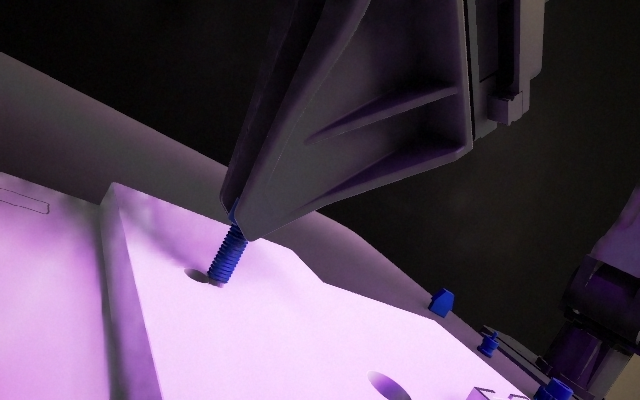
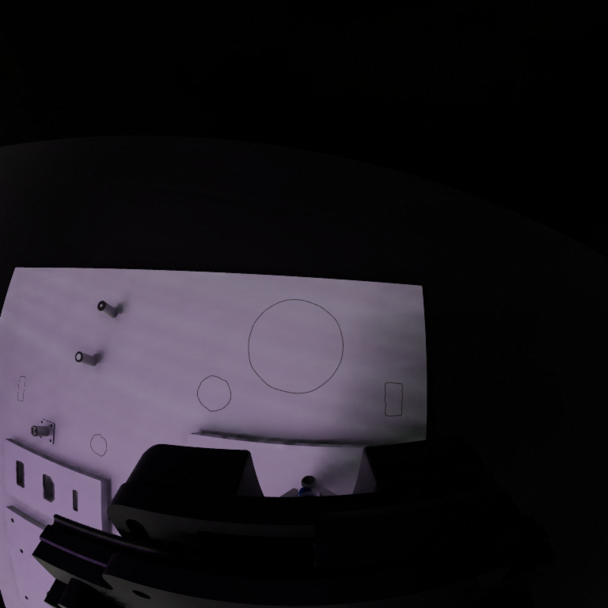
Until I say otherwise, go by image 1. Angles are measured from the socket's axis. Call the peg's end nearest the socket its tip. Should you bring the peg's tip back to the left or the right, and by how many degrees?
The left, 2°
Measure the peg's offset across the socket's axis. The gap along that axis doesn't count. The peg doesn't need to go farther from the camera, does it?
No, it doesn't.
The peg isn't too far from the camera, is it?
Yes, it is.
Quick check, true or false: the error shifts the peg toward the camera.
False
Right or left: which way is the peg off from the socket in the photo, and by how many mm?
Right, 6.3 mm
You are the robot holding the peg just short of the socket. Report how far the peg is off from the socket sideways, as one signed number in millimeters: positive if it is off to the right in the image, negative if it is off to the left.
+6.3 mm
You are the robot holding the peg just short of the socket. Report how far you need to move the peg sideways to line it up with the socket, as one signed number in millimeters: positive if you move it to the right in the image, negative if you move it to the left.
-6.3 mm
